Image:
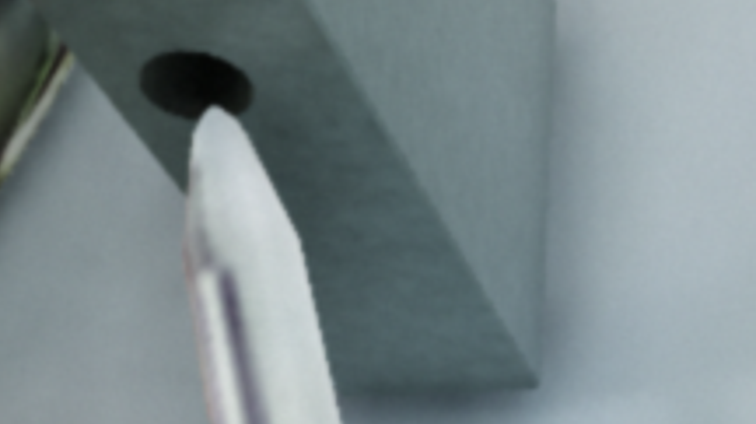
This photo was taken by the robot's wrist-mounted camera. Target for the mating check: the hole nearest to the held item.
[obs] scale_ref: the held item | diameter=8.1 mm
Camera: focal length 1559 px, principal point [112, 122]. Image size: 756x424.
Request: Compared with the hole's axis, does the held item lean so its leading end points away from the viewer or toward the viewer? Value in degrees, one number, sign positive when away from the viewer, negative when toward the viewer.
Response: +10

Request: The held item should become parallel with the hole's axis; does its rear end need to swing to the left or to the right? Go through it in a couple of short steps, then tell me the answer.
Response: Leading end at [213, 110]
20 mm back along its center line: [255, 330]
If it were straight, that would be at [168, 348]
The difference has a component of 81.3 px to the right
At about 14.9 px/mm, that's 81.3 / 14.9 = 5.5 mm
Its rear end leans asin(5.5 / 20) = 16° that way, so its leading end points to the left
So: left

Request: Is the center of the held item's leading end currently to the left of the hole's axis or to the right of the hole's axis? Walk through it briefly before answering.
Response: Leading end at [213, 110], hole at [196, 87]
Gap along the axis ≈ 2.0 mm
Pushed straight in, it lands at [217, 89]
Its miss has a component of 21.5 px to the right
Scale that way ≈ 13.18 px/mm
Offset = 21.5 / 13.18 = 1.6 mm
So: right

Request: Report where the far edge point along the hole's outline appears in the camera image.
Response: [189, 120]

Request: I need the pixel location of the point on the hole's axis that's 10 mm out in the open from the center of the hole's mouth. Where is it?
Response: [174, 197]

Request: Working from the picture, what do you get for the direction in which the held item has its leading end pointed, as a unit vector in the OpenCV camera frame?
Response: [-0.10, -0.73, 0.67]
